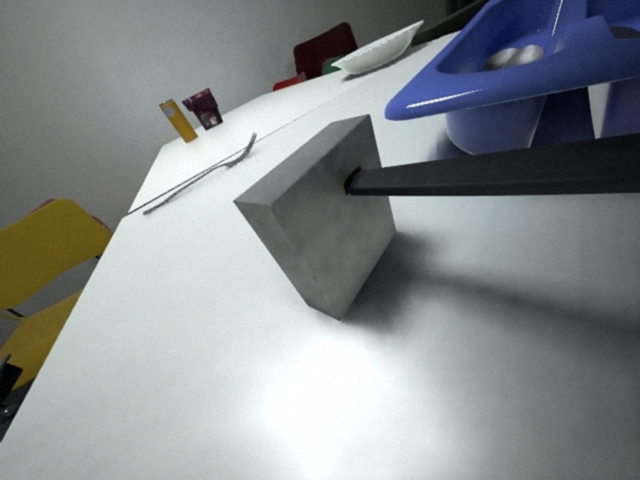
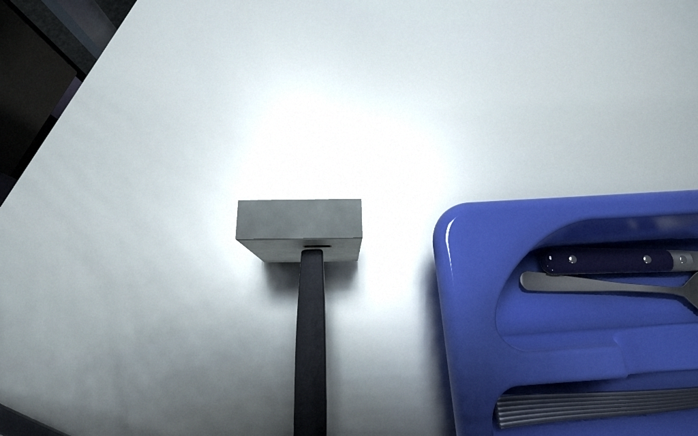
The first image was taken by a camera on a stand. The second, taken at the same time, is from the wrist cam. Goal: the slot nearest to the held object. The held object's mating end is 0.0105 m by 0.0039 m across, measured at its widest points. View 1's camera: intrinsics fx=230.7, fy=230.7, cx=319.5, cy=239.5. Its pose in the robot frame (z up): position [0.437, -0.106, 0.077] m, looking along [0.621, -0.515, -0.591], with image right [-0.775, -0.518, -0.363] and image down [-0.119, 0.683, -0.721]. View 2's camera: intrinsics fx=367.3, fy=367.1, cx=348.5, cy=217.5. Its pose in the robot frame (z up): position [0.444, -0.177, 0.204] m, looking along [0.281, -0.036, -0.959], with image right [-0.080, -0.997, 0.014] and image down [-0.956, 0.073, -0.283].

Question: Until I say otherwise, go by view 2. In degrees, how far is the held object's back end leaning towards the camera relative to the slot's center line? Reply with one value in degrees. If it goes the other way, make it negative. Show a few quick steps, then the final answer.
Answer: If it were straight, the held object would be seen about 78° from end-on
It's seen about 74° from end-on
Its back end leans 78 - 74 = 4° nearer to the camera, so its leading end points further from the camera
=> +4
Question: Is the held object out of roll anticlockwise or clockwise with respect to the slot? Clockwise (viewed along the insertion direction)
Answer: anticlockwise
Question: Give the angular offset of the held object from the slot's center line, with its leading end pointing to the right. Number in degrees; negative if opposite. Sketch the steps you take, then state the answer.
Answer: Leading end at (312, 249)
50 mm back along its center line: (310, 369)
If it were straight, that would be at (310, 368)
The difference has a component of 0.6 px to the left
At about 2.47 px/mm, that's 0.6 / 2.47 = 0.2 mm
Its back end leans asin(0.2 / 50) = 0° that way
=> 0
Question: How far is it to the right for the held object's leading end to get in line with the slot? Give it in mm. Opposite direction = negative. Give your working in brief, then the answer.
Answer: Leading end at (312, 249), slot at (317, 246)
Gap along the axis ≈ 1.4 mm
Pushed straight in, it lands at (312, 246)
Its miss has a component of 5.0 px to the left
Scale that way ≈ 2.23 px/mm
Offset = 5.0 / 2.23 = 2.2 mm
=> +2.2
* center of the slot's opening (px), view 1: (353, 179)
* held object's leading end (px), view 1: (353, 182)
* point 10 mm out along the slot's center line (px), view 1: (379, 179)
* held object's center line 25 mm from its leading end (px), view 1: (431, 176)
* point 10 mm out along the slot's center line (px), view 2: (317, 268)
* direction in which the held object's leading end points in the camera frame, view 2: [-0.02, -0.94, 0.35]
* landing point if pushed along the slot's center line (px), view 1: (349, 182)
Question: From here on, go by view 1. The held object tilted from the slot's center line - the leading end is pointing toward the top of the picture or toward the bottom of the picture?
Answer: down
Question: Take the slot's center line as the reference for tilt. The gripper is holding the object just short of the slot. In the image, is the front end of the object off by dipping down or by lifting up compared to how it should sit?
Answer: down
